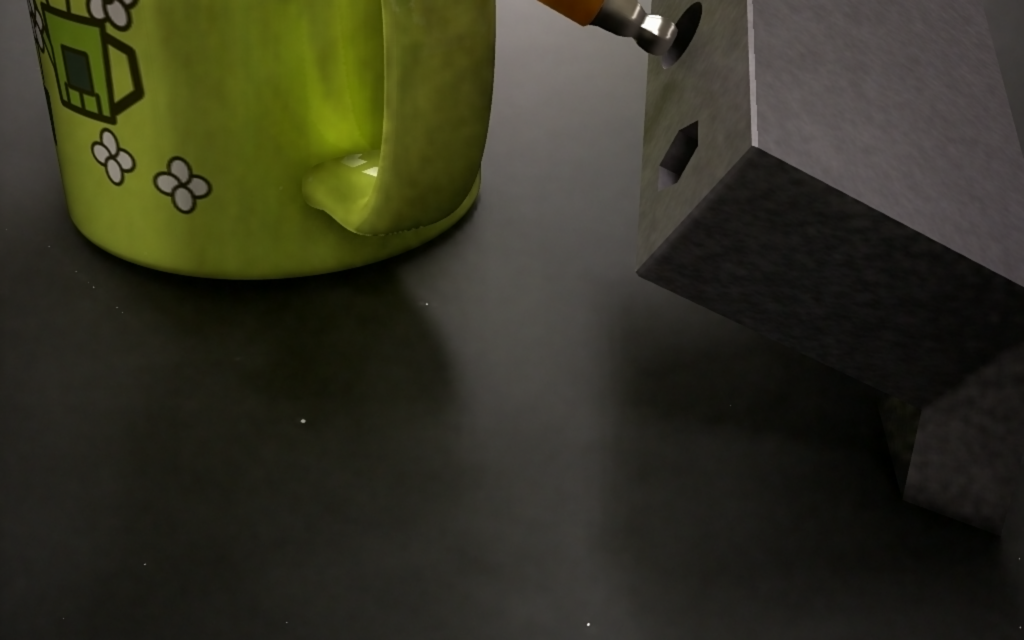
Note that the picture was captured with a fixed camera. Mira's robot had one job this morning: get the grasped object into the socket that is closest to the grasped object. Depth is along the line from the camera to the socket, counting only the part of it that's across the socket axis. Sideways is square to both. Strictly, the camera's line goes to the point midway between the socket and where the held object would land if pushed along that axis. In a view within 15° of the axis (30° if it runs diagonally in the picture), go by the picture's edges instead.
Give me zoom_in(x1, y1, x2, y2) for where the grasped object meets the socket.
zoom_in(610, 0, 760, 150)
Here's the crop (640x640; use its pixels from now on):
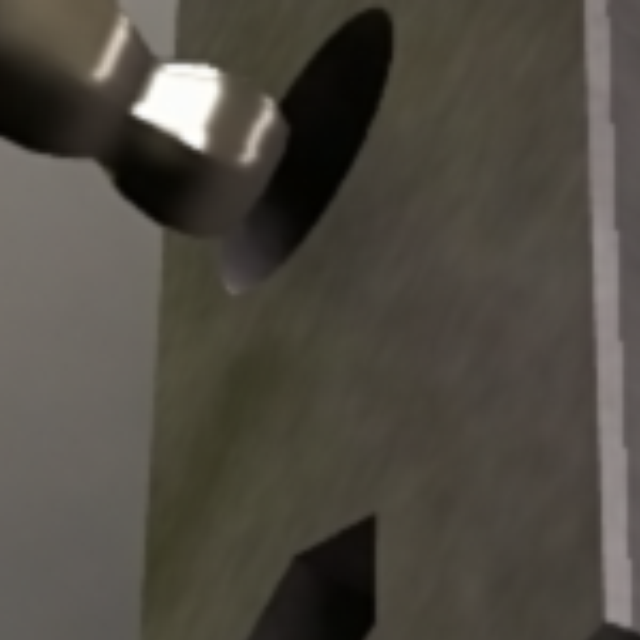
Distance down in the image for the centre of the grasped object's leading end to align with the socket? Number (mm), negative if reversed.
-1.6
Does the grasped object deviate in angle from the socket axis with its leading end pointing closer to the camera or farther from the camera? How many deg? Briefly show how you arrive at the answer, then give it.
If it were straight, the grasped object would be seen about 73° from end-on
It's seen about 78° from end-on
Its back end leans 78 - 73 = 5° farther from the camera, so its leading end points closer to the camera
So: 5° closer
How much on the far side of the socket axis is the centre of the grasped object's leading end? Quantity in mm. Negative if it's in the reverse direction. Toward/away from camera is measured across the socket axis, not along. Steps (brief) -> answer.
Leading end at (257, 182), socket at (305, 150)
Gap along the axis ≈ 2.5 mm
Pushed straight in, it lands at (322, 217)
Its miss has a component of 47.4 px closer to the camera
Scale that way ≈ 9.57 px/mm
Offset = 47.4 / 9.57 = 5.0 mm
So: -5.0
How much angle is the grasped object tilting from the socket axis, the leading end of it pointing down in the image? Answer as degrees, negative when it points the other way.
1
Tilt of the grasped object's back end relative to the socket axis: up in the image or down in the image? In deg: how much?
1° up
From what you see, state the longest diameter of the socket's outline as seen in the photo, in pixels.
321
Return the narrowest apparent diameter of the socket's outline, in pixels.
94
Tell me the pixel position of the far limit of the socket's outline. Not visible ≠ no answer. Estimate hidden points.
(264, 129)
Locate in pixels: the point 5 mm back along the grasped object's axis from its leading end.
(121, 104)
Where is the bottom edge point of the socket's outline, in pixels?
(228, 291)
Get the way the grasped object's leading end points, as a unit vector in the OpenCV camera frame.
[0.87, 0.44, 0.20]
